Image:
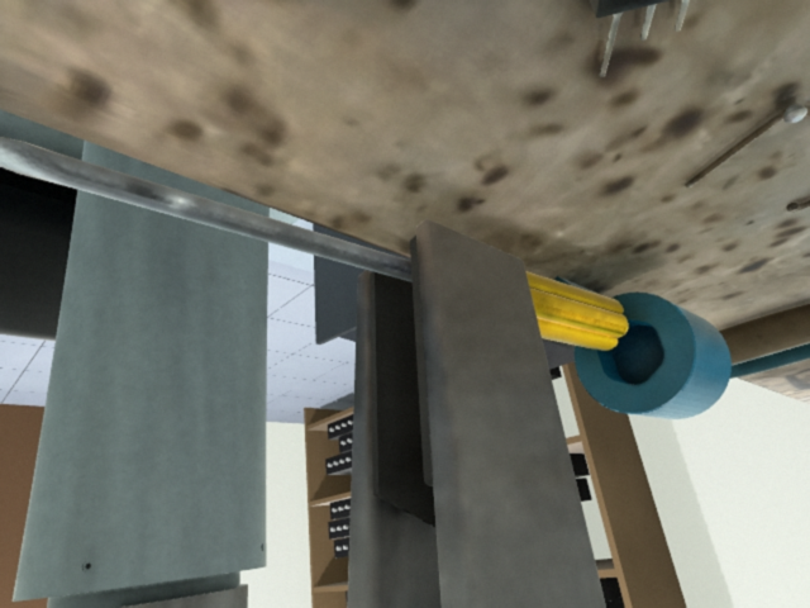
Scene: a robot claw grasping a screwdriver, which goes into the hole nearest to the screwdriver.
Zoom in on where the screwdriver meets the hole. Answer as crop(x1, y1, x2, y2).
crop(470, 230, 710, 470)
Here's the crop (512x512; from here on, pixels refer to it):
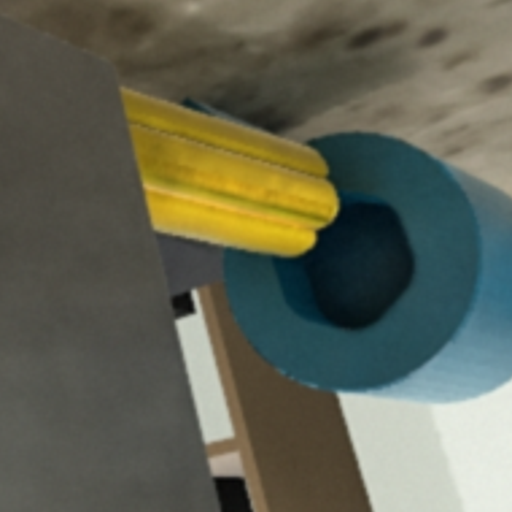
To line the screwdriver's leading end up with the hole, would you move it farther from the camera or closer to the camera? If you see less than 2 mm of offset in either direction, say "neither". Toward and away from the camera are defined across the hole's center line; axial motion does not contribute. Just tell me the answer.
closer
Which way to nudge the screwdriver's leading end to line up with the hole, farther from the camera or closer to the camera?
closer
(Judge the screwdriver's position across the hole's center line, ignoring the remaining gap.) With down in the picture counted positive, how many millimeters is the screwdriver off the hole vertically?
-5.5 mm
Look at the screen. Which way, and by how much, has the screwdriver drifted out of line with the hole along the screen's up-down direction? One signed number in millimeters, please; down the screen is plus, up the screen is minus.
-5.5 mm
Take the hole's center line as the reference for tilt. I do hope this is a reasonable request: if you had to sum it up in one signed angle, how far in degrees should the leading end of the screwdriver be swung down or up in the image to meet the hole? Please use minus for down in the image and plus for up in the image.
-3°
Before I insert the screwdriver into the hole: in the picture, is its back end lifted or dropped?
Dropped
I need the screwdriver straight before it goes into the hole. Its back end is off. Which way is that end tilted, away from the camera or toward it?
Away from the camera.
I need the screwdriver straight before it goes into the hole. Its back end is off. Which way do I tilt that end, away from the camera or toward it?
Toward the camera.
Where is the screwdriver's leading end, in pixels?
(291, 202)
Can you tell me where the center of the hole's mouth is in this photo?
(339, 258)
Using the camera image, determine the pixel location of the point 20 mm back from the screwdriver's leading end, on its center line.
(205, 179)
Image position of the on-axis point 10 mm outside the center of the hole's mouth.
(306, 248)
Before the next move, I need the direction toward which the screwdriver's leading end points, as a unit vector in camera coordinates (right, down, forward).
[0.81, 0.18, 0.56]
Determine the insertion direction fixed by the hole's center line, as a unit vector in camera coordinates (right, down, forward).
[0.74, 0.20, 0.65]
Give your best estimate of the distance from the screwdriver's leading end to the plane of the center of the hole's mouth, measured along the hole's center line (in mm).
1.5
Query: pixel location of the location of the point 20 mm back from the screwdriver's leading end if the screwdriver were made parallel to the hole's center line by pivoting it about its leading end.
(220, 177)
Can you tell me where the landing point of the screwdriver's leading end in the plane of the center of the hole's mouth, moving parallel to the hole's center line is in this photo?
(296, 204)
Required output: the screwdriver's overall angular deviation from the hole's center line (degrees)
7
